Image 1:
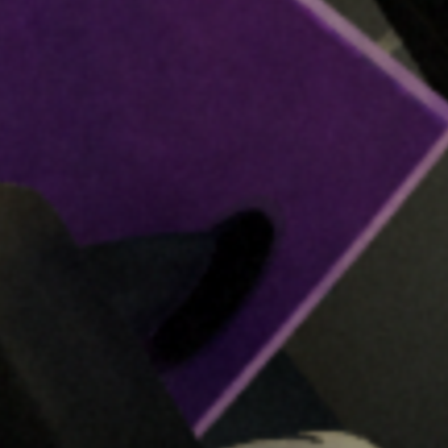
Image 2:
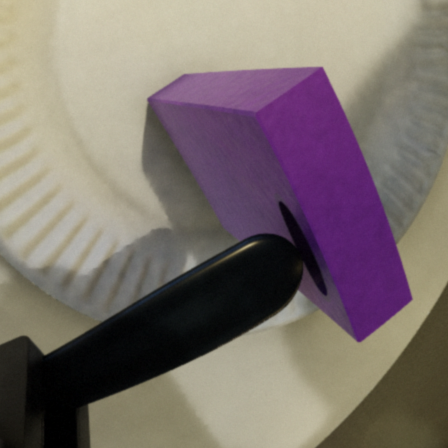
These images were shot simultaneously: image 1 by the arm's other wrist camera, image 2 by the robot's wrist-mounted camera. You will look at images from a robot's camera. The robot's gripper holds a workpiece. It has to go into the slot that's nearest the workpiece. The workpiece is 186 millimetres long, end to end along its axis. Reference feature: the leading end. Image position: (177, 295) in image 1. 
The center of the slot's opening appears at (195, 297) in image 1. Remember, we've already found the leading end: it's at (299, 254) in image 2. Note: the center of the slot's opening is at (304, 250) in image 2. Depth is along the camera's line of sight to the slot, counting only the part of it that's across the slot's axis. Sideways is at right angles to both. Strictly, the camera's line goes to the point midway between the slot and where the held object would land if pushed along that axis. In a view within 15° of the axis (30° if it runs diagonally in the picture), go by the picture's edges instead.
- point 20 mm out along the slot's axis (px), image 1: (138, 324)
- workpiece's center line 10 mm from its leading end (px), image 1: (148, 301)
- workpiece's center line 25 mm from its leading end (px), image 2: (197, 314)
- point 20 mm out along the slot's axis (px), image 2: (226, 305)
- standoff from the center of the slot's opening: 0.0009 m
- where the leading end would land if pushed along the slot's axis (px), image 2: (302, 251)
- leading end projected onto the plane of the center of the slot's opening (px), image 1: (179, 294)
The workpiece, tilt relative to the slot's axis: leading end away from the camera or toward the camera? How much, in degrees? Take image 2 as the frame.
1° toward
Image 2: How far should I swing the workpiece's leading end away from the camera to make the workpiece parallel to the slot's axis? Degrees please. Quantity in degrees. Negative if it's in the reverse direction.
1
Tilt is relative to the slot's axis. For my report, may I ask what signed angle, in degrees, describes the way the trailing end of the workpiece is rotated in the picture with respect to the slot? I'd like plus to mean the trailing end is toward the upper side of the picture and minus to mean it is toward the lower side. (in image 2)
+4°
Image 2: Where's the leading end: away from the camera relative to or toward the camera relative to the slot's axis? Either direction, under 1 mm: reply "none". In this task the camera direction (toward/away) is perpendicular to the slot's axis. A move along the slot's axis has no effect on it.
away
